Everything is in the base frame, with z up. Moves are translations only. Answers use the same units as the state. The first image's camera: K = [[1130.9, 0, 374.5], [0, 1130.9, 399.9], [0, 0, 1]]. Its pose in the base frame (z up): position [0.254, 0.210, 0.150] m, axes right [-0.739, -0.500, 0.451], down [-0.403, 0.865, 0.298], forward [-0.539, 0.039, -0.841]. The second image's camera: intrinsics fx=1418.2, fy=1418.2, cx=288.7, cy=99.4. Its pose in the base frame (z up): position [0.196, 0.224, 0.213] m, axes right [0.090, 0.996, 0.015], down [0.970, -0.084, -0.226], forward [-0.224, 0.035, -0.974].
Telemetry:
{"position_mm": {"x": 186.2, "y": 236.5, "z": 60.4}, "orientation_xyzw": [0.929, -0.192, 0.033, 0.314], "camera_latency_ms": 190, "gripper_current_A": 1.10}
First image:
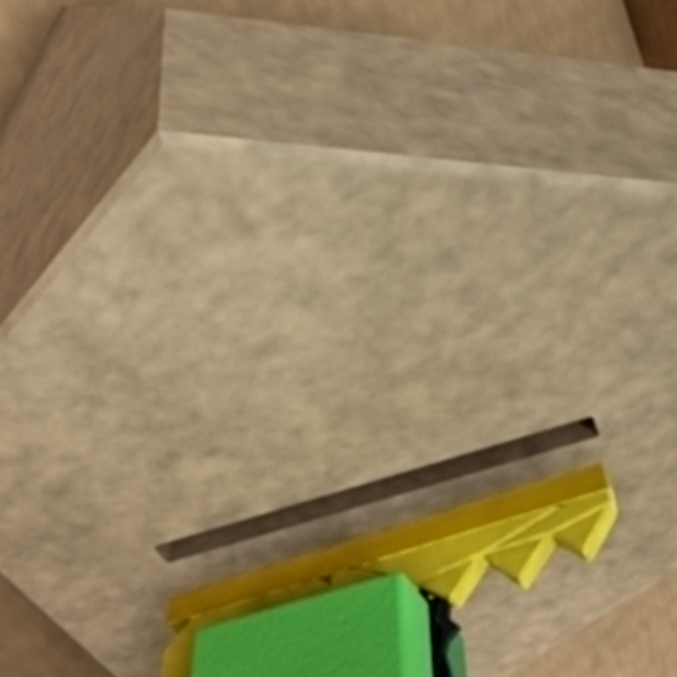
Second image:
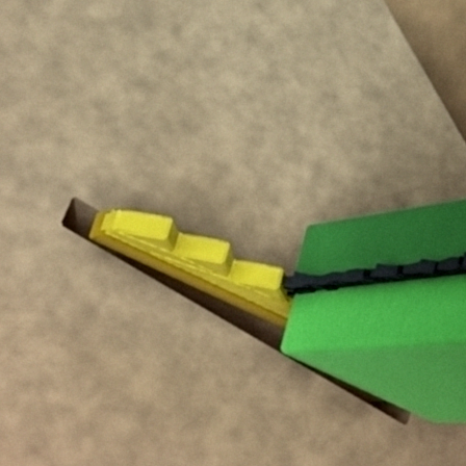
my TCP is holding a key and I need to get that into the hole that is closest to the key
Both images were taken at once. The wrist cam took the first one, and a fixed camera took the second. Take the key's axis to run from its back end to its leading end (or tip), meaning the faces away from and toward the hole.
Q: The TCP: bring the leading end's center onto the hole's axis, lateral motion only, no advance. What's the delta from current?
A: {"x": -0.2, "y": 0.3, "z": -0.2}
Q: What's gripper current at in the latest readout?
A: 1.10 A
